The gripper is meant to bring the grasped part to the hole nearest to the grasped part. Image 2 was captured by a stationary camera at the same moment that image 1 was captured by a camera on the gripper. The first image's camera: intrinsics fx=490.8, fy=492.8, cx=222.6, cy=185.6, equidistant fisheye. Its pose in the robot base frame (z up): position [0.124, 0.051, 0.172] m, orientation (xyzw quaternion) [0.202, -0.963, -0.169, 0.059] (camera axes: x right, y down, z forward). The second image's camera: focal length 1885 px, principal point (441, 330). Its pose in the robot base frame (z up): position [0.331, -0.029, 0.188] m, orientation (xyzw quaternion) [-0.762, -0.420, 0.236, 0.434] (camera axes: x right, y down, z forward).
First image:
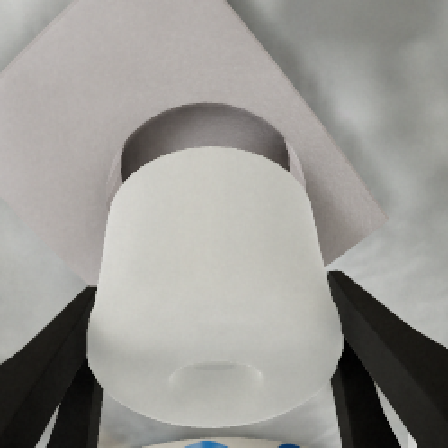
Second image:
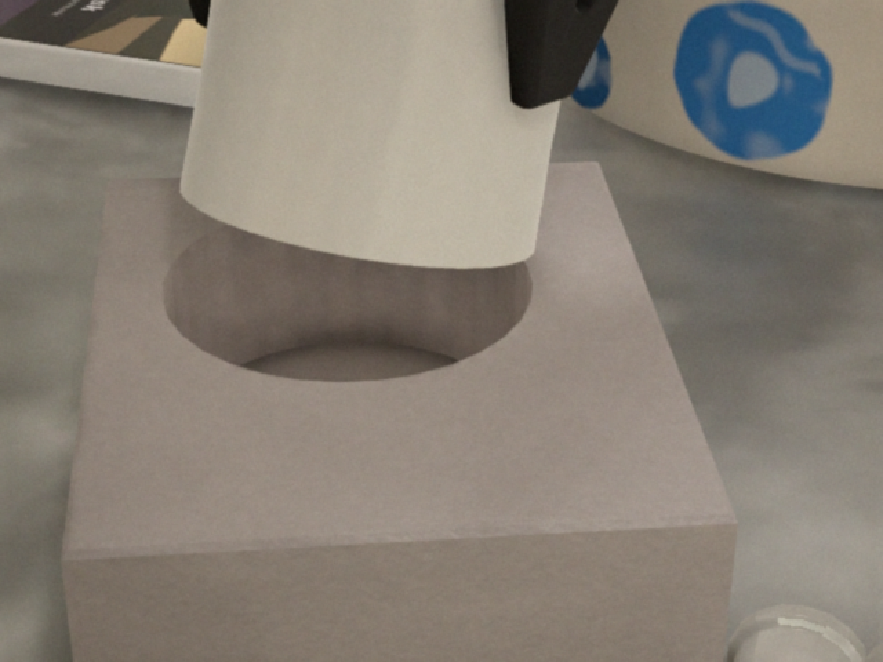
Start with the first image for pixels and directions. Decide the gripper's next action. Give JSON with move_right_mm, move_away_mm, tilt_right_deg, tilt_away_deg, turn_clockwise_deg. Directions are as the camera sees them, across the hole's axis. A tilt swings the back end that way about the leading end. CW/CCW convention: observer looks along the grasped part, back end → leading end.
{"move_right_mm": -1.0, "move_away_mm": -4.8, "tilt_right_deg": 1, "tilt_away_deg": -18, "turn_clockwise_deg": 0}
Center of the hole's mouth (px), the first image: (206, 202)
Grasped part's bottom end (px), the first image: (210, 232)
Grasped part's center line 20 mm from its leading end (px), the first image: (212, 287)
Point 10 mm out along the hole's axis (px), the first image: (206, 216)
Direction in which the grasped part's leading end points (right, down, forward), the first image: [-0.04, -0.63, 0.78]
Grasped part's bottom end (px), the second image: (358, 216)
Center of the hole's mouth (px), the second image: (347, 283)
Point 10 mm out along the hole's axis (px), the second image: (346, 228)
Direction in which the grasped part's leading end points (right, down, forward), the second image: [-0.18, 0.95, 0.26]
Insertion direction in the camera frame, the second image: [-0.01, 0.86, 0.51]
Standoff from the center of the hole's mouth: 9.7 mm
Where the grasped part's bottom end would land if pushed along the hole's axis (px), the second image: (359, 269)
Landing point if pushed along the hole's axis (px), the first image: (210, 217)
